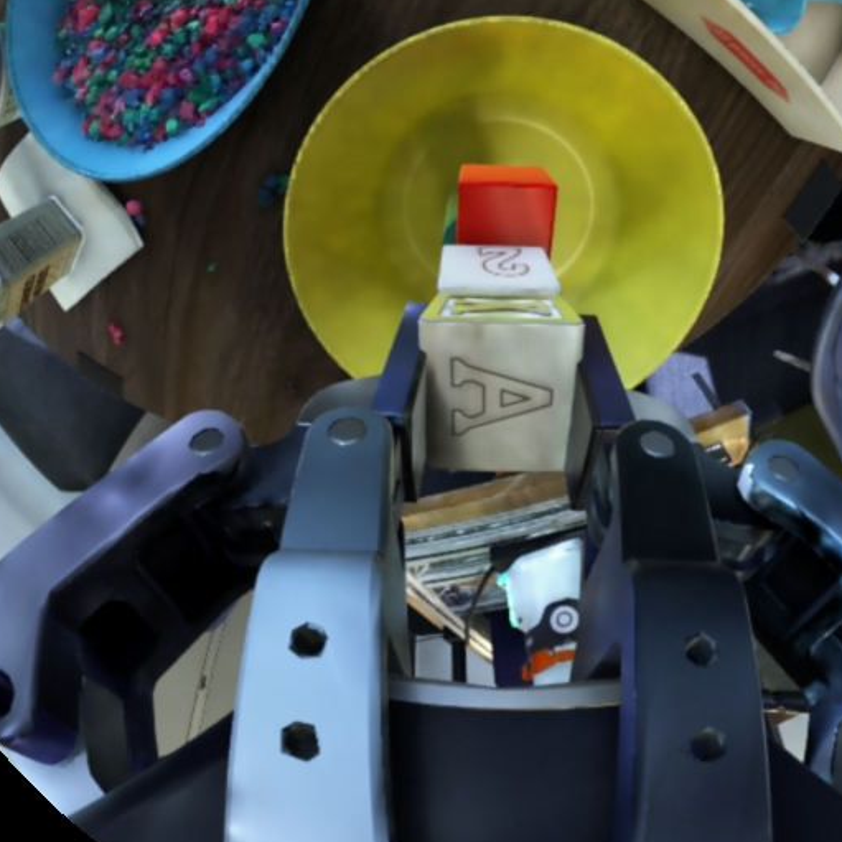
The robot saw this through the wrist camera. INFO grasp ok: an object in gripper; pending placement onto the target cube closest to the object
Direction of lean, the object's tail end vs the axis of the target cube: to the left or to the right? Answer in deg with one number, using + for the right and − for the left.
-1

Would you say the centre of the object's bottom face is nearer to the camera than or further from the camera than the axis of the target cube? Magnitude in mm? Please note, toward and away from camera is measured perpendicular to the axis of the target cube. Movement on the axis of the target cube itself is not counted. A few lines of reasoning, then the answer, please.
Leading end at [498, 355], target cube at [497, 340]
Gap along the axis ≈ 6.2 mm
Pushed straight on, it lands at [496, 341]
Its miss has a component of 1.2 px further from the camera
Scale that way ≈ 3.28 px/mm
Offset = 1.2 / 3.28 = 0.4 mm
Answer: 0.4 mm further

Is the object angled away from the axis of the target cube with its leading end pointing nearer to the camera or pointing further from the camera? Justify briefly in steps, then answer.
Leading end at [498, 355]
30 mm back along its center line: [500, 404]
If it were straight, that would be at [508, 443]
The difference has a component of 34.4 px nearer to the camera
At about 3.86 px/mm, that's 34.4 / 3.86 = 8.9 mm
Its tail end leans asin(8.9 / 30) = 17° that way, so its leading end points further from the camera
Answer: Further

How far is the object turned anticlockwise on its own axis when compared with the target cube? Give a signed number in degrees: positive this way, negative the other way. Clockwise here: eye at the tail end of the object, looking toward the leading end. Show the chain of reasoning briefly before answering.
Across its leading end, its midline runs from [438, 354] to [557, 355]
Matched to the target cube, that would run from [438, 352] to [557, 357]
So it's rolled about 2° anticlockwise
Answer: 2

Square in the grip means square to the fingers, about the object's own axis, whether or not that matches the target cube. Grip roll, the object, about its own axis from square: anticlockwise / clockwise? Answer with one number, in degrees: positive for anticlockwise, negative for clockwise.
3

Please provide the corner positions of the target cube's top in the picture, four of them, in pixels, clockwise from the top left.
[436, 286], [562, 289], [549, 385], [438, 385]

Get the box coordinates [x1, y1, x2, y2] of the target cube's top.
[436, 286, 562, 385]

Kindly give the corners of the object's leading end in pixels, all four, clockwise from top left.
[437, 293], [560, 294], [554, 411], [440, 410]

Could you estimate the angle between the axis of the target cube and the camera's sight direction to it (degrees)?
33
